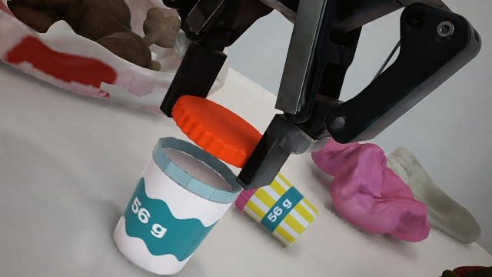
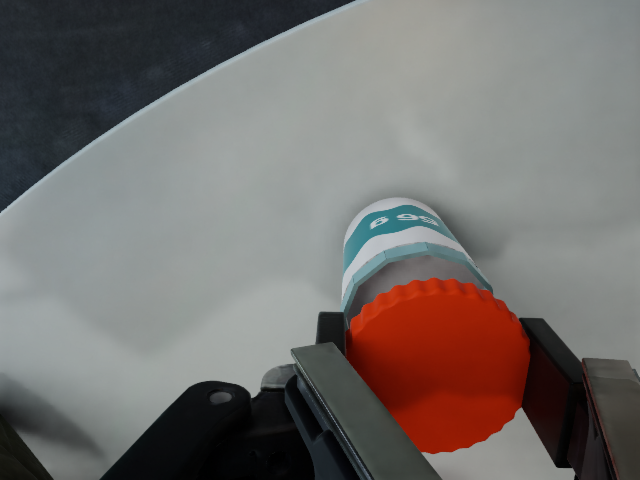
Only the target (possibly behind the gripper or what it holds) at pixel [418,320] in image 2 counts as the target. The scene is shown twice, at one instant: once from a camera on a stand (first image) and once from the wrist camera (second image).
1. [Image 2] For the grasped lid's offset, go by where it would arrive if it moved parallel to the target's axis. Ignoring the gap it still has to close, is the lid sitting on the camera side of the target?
No

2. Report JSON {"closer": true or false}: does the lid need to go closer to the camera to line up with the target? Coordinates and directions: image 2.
{"closer": true}

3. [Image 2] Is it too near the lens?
No

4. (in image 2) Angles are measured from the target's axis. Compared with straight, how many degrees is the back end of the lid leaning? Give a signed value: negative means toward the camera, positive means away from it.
-4°

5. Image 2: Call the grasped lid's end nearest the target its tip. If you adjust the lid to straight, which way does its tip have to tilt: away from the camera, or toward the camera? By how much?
Toward the camera, 4 degrees
